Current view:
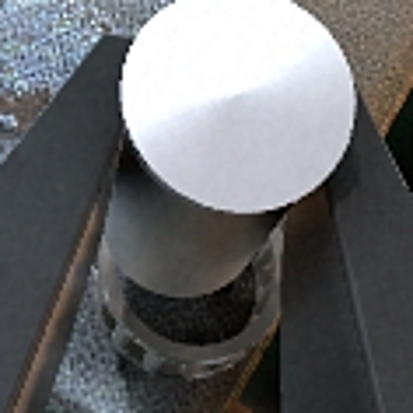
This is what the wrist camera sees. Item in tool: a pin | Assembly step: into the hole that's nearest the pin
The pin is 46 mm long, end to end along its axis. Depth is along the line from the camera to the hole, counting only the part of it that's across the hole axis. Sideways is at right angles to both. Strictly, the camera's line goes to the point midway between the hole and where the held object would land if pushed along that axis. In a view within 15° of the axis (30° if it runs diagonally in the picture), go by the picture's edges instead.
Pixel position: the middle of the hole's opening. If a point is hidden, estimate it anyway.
(196, 262)

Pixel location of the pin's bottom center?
(181, 216)

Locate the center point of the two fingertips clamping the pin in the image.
(208, 84)

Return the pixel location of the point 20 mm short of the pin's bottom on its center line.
(202, 171)

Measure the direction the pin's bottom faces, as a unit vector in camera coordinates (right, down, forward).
[-0.12, 0.44, 0.89]

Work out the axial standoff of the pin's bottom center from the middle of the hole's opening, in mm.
6.4

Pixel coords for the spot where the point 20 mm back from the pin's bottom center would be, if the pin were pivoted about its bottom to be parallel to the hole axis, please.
(205, 169)

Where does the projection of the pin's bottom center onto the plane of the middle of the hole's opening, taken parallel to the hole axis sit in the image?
(174, 229)

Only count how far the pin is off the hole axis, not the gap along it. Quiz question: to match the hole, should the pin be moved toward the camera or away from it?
Toward it
